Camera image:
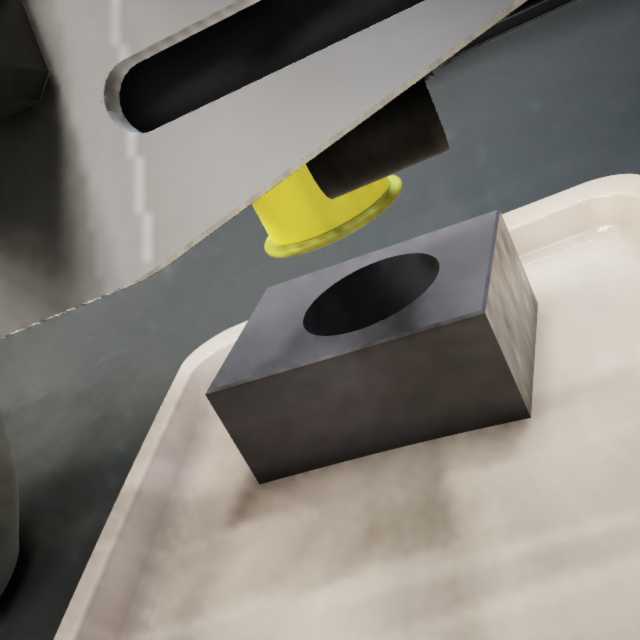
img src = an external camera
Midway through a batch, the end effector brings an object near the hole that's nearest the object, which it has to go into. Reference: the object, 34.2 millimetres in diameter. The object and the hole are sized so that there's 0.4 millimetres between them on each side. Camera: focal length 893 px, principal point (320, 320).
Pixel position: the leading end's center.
(334, 218)
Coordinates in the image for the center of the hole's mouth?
(369, 292)
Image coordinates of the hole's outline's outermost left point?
(303, 325)
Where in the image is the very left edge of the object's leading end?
(266, 253)
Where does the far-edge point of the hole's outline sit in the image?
(358, 269)
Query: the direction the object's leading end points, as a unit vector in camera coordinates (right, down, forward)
[0.45, 0.82, 0.36]
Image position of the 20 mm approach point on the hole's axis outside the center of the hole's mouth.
(334, 219)
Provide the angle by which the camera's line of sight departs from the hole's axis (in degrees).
68°
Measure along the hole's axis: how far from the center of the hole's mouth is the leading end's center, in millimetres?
21.1 mm
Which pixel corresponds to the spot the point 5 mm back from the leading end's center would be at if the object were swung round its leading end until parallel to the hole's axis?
(324, 198)
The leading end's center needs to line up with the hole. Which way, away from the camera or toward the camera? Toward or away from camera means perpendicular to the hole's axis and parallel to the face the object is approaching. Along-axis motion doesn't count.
Away
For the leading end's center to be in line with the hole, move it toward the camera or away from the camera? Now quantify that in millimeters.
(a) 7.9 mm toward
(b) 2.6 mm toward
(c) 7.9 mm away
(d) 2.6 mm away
d
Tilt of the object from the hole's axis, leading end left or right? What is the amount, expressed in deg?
Right, 1°
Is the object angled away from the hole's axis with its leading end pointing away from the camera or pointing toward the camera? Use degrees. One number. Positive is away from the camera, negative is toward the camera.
-1
